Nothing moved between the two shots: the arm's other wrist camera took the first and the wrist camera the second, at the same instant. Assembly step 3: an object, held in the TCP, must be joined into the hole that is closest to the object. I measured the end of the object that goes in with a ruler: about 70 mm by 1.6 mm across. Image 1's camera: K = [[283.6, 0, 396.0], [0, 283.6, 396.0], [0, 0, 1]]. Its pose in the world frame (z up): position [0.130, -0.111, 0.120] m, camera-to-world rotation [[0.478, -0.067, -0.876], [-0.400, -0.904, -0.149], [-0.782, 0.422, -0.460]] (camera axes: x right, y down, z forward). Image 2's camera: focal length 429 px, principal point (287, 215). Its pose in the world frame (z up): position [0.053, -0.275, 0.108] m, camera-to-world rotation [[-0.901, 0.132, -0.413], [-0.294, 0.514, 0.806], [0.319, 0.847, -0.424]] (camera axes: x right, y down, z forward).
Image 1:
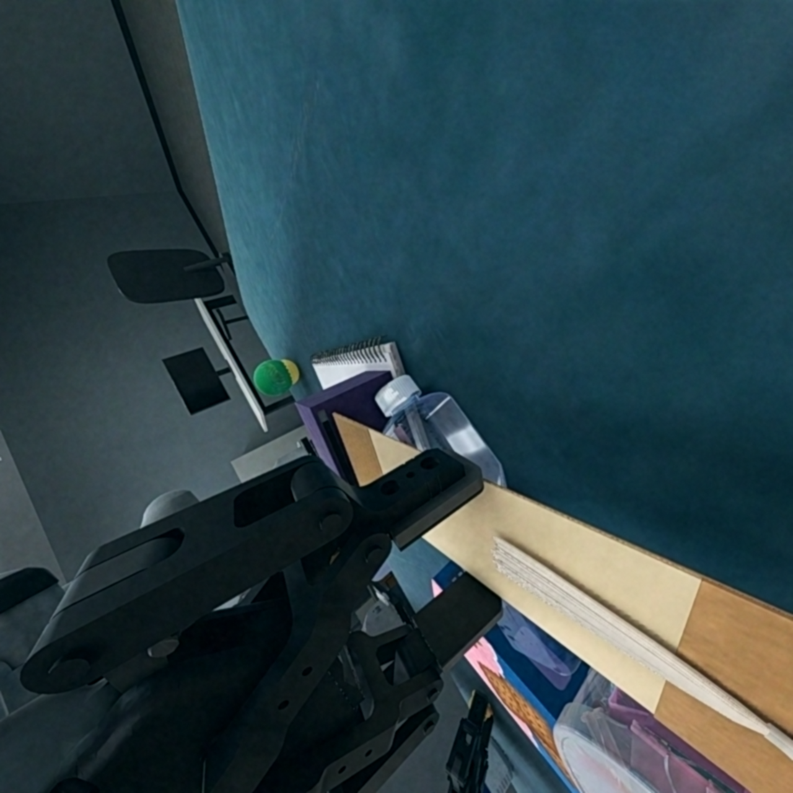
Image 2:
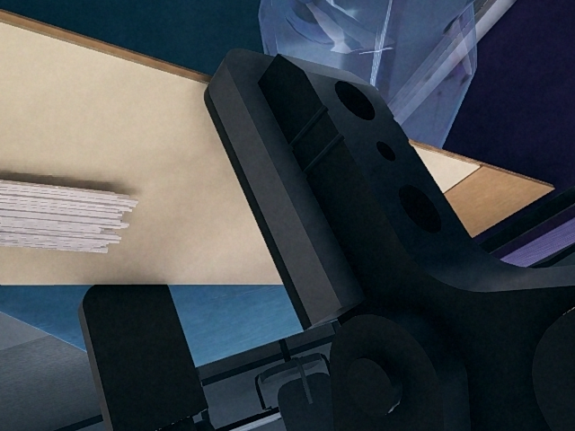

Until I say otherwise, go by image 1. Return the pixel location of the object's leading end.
(348, 454)

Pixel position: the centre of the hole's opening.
(343, 464)

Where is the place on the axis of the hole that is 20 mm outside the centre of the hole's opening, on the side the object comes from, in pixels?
(354, 472)

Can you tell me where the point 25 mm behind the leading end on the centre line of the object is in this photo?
(368, 467)

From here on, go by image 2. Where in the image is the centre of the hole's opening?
(504, 236)

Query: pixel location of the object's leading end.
(461, 242)

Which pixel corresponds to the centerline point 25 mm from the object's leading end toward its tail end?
(419, 237)

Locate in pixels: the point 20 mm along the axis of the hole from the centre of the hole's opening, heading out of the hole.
(469, 241)

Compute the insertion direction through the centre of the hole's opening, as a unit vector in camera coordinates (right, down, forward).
[0.85, -0.05, 0.53]

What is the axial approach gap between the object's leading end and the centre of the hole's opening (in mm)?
10.3

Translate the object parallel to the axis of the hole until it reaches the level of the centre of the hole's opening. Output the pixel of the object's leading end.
(479, 239)

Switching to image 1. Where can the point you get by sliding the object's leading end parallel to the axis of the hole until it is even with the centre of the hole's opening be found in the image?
(343, 451)

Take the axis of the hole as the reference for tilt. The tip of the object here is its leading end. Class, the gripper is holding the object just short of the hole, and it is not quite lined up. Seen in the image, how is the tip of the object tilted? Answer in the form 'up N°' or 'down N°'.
up 7°

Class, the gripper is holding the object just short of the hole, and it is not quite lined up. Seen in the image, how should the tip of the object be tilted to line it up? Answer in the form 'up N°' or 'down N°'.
down 7°

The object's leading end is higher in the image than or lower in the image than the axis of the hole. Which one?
higher

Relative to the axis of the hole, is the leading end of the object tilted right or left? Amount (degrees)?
8 degrees left

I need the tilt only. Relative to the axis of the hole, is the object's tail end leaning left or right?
right
